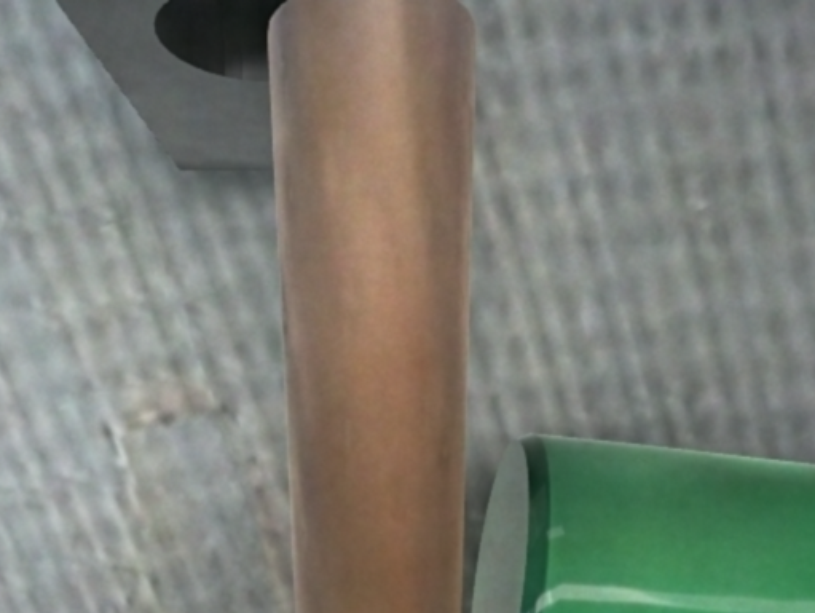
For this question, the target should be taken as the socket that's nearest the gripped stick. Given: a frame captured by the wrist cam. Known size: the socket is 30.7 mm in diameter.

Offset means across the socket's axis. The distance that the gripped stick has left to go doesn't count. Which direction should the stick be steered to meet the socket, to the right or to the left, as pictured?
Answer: It should be steered to the left.

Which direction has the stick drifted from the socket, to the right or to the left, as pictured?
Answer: It has drifted to the right.

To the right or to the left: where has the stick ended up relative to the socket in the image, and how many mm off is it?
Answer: To the right, 18 mm

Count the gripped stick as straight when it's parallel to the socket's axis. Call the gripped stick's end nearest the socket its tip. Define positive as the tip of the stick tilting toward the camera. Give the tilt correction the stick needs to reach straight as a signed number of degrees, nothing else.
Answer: -7

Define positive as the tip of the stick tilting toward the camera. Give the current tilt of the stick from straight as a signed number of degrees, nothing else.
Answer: 7

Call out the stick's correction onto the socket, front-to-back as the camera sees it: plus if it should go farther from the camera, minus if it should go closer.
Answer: +14 mm
